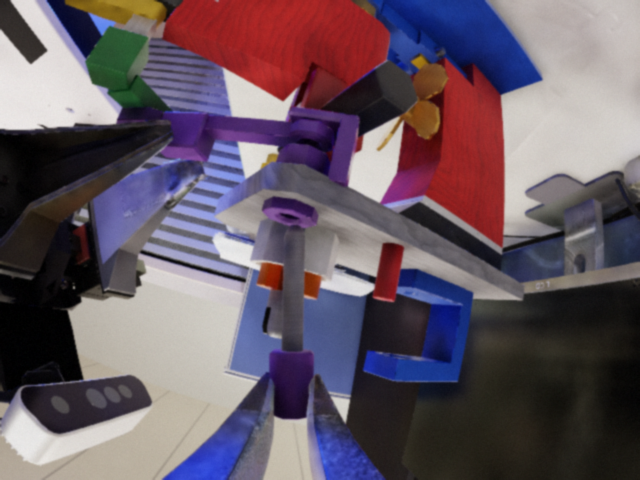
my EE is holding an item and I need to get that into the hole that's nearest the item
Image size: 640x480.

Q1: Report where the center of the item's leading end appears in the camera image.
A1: (295, 225)
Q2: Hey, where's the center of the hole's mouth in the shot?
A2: (288, 218)
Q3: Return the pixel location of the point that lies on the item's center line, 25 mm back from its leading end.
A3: (293, 300)
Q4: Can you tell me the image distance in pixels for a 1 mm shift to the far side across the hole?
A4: 0.8
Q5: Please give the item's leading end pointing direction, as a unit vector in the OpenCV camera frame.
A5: [0.01, -0.98, 0.21]
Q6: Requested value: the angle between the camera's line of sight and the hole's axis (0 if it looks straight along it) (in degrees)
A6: 74°
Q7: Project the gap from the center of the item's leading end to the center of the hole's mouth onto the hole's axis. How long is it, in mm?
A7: 2 mm
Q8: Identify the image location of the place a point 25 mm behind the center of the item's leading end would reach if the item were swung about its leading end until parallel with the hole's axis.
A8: (277, 298)
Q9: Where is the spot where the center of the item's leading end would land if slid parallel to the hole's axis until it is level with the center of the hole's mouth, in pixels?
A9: (296, 219)
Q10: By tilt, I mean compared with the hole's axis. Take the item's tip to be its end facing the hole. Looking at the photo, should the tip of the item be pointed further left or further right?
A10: It should be pointed further right.
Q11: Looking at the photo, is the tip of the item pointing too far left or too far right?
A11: It's pointing too far left.
